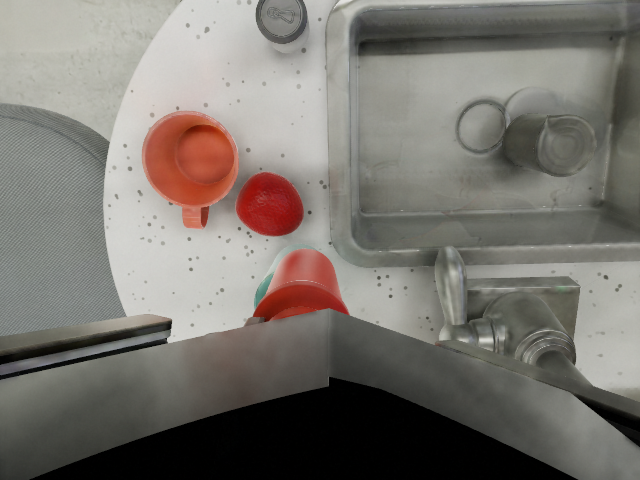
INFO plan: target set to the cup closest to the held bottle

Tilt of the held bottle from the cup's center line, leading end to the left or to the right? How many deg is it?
0 degrees

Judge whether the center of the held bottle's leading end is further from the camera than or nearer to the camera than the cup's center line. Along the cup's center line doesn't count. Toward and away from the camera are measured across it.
Nearer

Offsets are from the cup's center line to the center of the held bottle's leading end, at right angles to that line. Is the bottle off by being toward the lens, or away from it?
Toward the lens, 30.4 mm.

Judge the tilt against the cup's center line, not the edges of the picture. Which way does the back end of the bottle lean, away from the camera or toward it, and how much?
Toward the camera, 4 degrees.

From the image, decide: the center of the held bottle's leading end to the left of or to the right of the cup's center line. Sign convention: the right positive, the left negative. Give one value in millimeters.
4.2

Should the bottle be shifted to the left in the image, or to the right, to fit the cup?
It should be shifted to the left.

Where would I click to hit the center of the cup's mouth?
(294,305)

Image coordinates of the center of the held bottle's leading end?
(305,277)

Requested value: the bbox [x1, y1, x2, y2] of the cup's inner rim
[255, 269, 332, 340]

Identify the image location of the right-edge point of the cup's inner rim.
(332,310)

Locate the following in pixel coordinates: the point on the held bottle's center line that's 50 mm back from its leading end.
(302,311)

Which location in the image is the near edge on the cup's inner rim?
(298,269)

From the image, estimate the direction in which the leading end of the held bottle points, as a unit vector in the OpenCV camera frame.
[-0.01, -0.20, 0.98]

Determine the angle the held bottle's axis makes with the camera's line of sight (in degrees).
16 degrees

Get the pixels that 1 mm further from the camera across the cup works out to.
1.5

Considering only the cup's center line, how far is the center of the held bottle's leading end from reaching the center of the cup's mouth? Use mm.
31.2 mm

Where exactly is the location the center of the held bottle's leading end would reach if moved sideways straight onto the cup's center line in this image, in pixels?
(290,329)

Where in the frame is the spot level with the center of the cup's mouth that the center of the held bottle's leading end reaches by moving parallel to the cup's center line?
(307,258)

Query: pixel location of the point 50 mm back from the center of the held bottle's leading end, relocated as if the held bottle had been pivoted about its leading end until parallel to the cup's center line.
(301,320)
